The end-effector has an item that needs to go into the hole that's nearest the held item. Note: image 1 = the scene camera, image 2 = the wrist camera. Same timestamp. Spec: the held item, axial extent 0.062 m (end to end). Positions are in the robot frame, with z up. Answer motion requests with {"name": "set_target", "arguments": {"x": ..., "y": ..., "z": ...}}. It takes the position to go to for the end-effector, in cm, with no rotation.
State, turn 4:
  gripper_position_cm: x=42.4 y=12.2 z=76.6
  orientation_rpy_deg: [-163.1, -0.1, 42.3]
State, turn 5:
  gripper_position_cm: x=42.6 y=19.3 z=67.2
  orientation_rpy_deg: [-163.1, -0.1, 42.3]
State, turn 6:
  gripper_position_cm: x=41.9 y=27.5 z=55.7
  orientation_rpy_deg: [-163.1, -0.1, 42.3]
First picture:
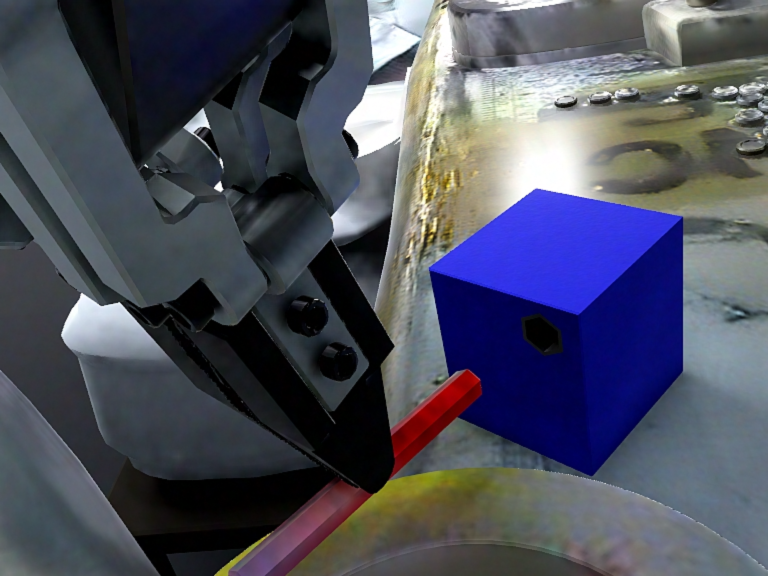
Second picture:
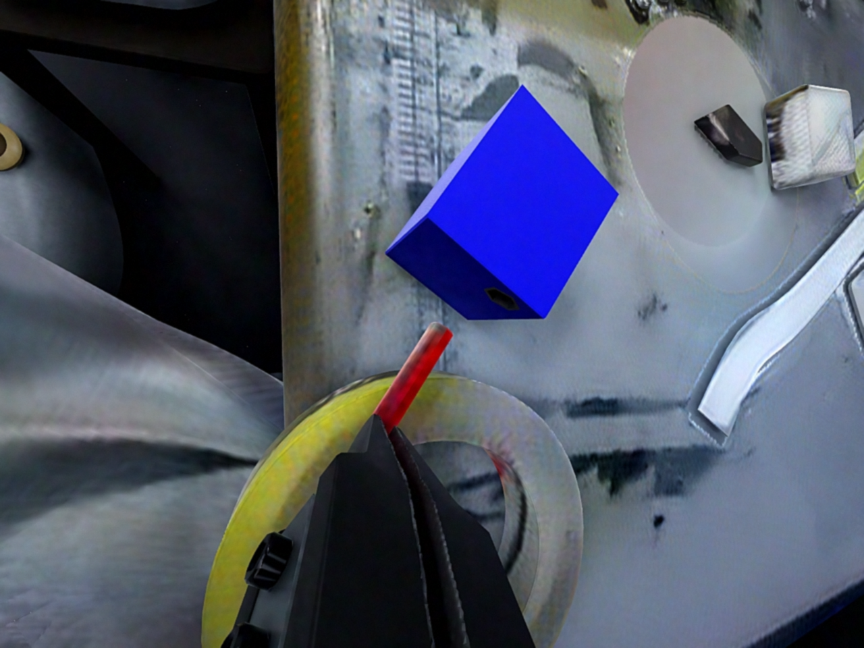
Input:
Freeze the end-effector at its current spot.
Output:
{"name": "set_target", "arguments": {"x": 41.9, "y": 27.5, "z": 55.7}}
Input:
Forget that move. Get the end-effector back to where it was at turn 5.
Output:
{"name": "set_target", "arguments": {"x": 42.6, "y": 19.3, "z": 67.2}}
